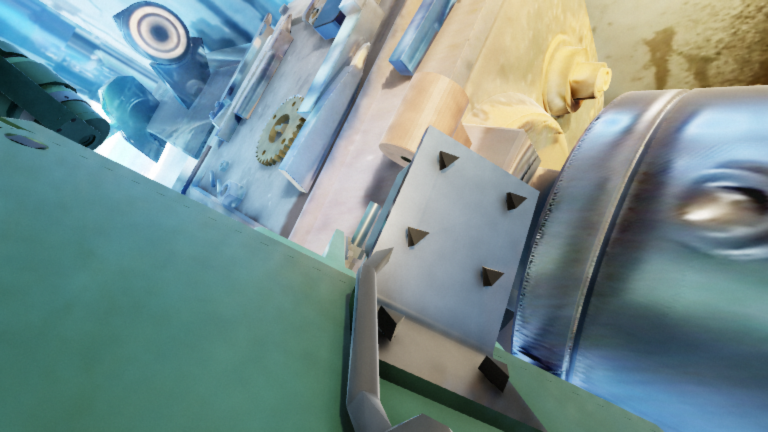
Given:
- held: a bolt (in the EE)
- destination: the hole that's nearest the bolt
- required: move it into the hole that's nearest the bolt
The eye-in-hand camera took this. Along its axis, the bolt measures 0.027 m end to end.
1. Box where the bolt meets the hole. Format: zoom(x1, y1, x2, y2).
zoom(260, 120, 440, 300)
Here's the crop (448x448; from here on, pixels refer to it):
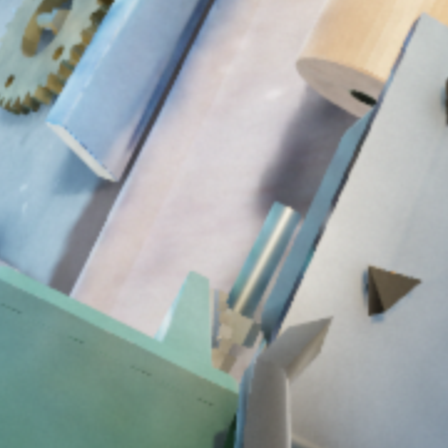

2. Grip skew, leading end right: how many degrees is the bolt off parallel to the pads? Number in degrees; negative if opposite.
-1
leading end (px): [288, 209]
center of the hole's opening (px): [364, 98]
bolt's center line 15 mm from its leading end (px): [253, 279]
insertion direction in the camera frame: [0.44, -0.89, 0.09]
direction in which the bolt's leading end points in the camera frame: [0.44, -0.90, 0.09]
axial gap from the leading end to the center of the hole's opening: 27.5 mm
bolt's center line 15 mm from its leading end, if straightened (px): [253, 279]
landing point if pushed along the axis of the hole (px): [350, 83]
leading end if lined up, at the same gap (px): [304, 220]
